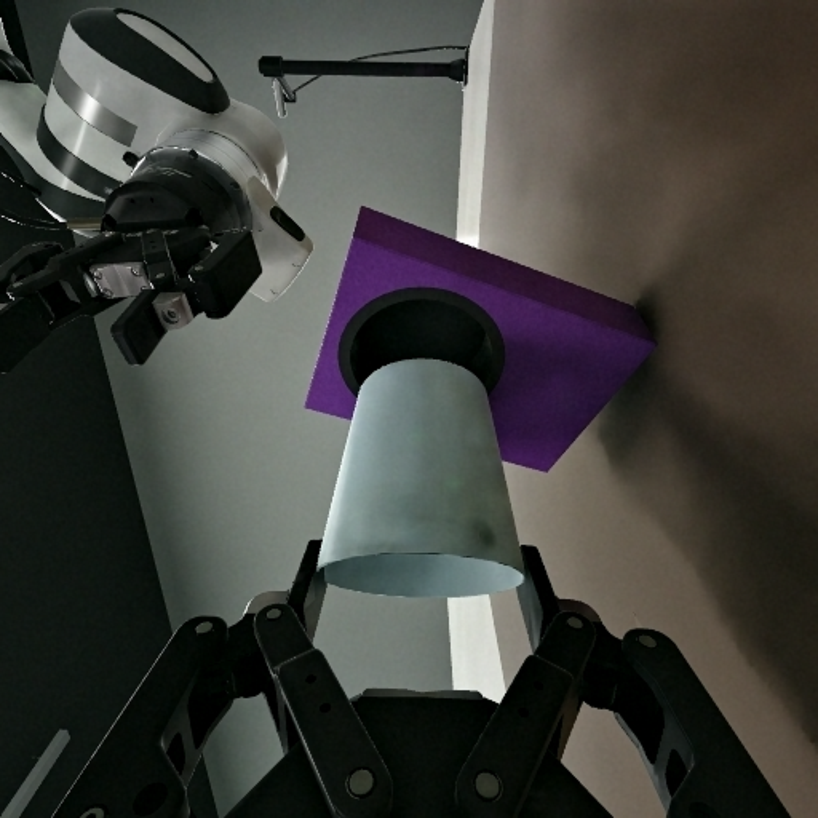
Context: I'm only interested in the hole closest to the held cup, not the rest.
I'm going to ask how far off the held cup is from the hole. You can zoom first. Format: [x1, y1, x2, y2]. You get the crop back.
[280, 220, 740, 680]
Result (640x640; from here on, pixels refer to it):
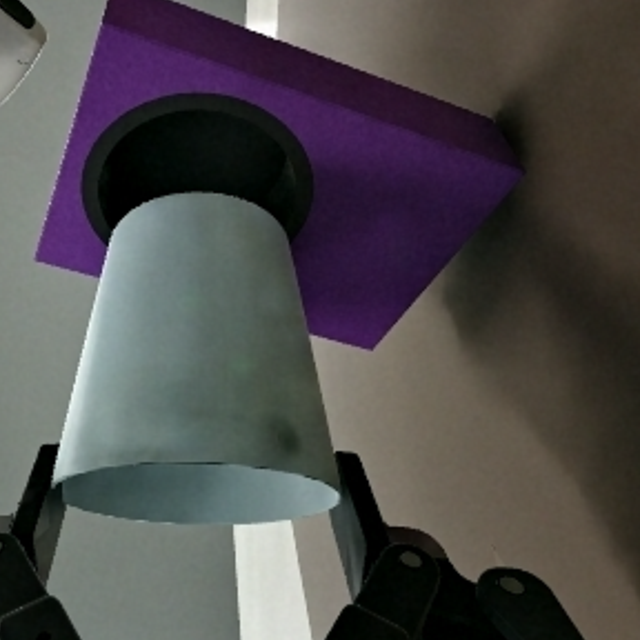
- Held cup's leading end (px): (199, 238)
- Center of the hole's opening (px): (196, 198)
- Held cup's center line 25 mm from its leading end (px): (198, 305)
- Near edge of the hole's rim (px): (196, 109)
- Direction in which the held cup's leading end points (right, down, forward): [0.03, -0.85, 0.52]
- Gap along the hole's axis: 7 mm
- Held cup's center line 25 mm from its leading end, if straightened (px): (199, 291)
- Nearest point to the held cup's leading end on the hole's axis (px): (196, 210)
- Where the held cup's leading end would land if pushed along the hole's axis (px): (199, 225)
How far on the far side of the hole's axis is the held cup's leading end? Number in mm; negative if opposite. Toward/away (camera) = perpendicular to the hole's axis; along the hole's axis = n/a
11
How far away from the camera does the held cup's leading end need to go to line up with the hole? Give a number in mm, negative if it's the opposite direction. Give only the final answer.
-11
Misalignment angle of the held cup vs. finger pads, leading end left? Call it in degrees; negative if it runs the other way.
-1
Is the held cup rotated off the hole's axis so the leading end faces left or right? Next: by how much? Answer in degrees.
Right, 1 degree
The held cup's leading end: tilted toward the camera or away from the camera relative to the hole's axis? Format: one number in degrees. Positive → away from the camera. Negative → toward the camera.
-16
